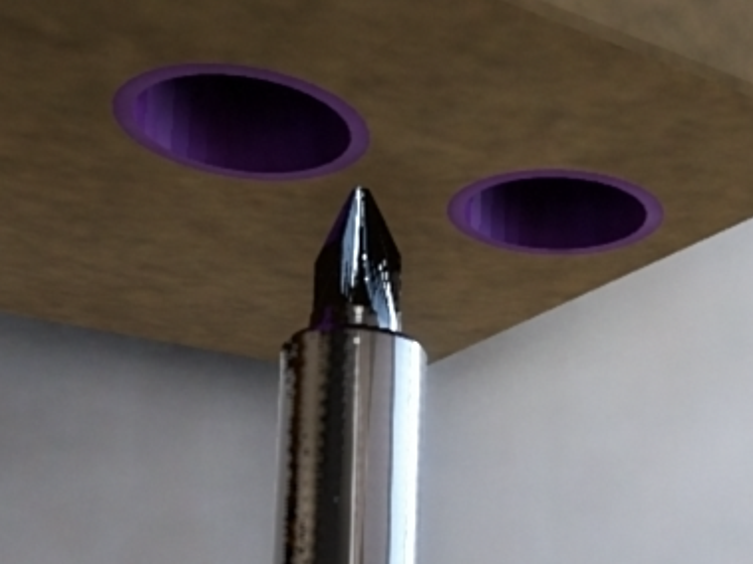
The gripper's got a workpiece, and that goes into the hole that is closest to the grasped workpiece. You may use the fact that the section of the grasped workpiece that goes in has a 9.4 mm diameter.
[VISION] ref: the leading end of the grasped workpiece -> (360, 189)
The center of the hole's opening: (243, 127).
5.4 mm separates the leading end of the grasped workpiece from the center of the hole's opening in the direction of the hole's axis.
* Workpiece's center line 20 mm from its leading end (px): (350, 479)
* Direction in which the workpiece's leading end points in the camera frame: [0.01, -0.98, 0.18]
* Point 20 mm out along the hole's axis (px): (227, 407)
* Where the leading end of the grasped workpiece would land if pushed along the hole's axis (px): (363, 113)
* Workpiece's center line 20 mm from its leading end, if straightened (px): (346, 482)
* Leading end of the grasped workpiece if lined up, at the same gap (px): (239, 201)
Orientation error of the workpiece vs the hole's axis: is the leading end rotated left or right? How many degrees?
0°
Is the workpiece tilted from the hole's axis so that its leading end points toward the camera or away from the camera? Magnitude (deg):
Away, 3°
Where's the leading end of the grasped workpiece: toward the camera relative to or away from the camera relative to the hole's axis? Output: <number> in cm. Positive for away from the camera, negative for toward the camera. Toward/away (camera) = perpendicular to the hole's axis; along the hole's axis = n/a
-0.4
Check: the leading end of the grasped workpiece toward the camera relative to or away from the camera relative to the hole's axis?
Toward
